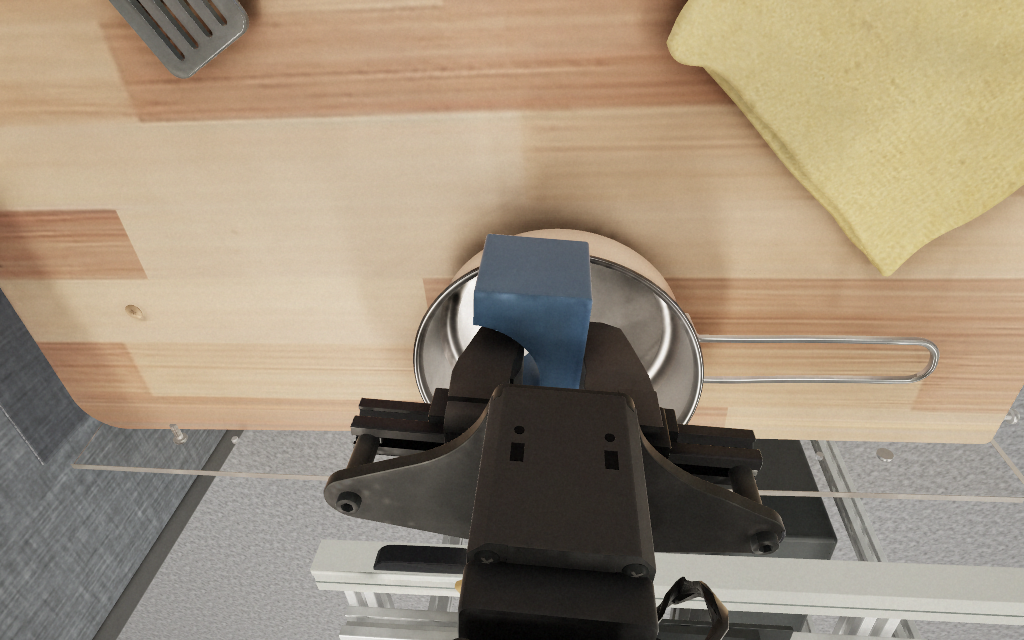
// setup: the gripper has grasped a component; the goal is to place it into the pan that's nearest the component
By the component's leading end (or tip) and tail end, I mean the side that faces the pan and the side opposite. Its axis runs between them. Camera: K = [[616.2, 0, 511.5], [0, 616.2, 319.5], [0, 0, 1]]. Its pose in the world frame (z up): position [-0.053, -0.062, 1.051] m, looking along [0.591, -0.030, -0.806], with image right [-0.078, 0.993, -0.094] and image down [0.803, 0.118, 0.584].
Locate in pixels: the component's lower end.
(530, 321)
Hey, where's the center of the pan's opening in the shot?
(555, 378)
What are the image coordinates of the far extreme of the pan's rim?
(546, 470)
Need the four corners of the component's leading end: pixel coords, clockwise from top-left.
(486, 232), (589, 240), (568, 395), (482, 387)
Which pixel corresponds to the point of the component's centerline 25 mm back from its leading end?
(526, 373)
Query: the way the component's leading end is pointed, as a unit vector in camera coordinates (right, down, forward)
[0.07, -0.60, 0.80]
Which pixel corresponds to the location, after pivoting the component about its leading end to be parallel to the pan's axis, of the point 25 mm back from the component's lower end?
(524, 372)
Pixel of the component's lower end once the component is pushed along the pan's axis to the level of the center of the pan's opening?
(531, 318)
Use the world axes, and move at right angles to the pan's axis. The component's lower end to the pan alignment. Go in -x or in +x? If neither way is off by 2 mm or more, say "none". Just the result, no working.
+x
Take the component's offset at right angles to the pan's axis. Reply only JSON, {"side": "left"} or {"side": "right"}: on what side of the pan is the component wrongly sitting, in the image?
{"side": "left"}
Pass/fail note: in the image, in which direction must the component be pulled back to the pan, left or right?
Right
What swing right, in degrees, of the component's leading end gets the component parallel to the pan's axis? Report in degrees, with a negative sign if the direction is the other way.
1
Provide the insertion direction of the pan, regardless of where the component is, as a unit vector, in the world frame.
[0.00, 0.00, -1.00]
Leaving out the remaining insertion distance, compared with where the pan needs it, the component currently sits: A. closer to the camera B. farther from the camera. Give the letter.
A
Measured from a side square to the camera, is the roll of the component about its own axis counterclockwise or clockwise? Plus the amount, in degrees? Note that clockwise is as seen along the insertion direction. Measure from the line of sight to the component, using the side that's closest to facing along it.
0°
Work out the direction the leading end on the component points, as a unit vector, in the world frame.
[-0.01, -0.02, -1.00]
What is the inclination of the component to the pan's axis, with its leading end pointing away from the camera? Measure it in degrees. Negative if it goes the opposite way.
-1
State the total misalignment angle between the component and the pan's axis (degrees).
1°
